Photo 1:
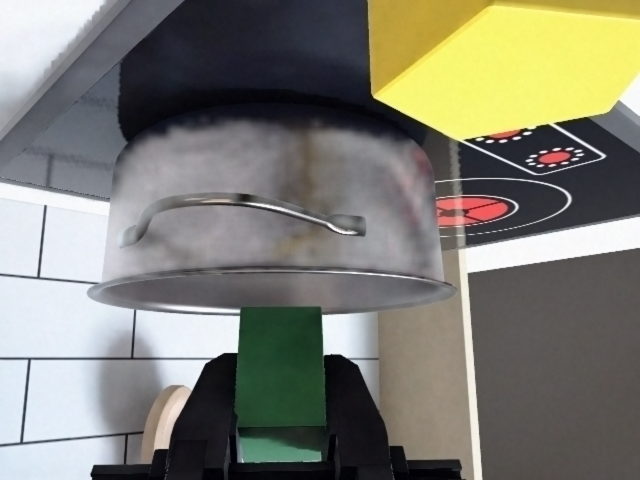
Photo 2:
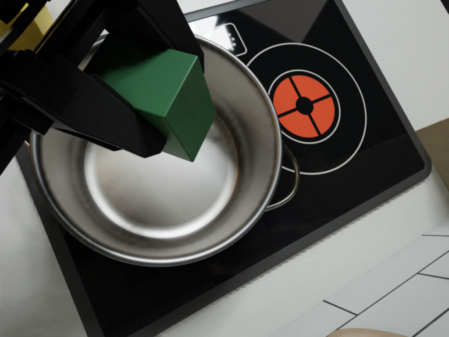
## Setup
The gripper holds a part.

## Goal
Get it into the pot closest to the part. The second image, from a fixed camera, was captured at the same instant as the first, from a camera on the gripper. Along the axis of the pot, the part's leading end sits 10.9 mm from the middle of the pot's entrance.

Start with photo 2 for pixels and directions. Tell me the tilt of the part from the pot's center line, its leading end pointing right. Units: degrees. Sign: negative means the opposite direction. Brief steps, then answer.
Leading end at [168, 125]
30 mm back along its center line: [142, 85]
If it were straight, that would be at [171, 96]
The difference has a component of 30.4 px left
At about 2.84 px/mm, that's 30.4 / 2.84 = 10.7 mm
Its tail end leans asin(10.7 / 30) = 21° that way, so its leading end points right
Answer: 21
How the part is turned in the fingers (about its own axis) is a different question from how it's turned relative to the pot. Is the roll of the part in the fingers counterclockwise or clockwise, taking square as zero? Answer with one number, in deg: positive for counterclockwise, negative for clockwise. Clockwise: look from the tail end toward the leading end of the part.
1
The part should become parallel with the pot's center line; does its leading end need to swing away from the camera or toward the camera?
away
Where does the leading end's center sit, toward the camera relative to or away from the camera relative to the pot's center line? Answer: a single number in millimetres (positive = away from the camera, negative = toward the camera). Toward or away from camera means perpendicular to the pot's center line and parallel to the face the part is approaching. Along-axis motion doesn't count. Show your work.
Photo 2: leading end at [168, 125], pot at [167, 137]
Photo 1: leading end at [282, 332], pot at [276, 300]
Let g be the gap along the axis, d the offset away from photo 2's camera, and s the offset to the right in photo 2
s ≈ 0.1 mm
In photo 2 it looks 5.2 mm out along the axis: 0.31 g + 0.95 d = 5.2
In photo 1 it looks 10.7 mm out along the axis: 0.99 g - 0.04 d + 0.1 s = 10.7
Solving: g = 10.9 mm, d = 1.9 mm
Answer: 1.9
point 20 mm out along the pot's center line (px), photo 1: [276, 360]
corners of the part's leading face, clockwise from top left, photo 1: [240, 306], [321, 305], [317, 355], [247, 355]
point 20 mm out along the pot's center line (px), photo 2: [168, 122]
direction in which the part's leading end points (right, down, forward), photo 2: [0.15, 0.36, 0.92]
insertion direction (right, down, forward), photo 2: [-0.21, 0.21, 0.95]
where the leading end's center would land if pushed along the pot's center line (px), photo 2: [168, 133]
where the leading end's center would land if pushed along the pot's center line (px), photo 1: [282, 300]
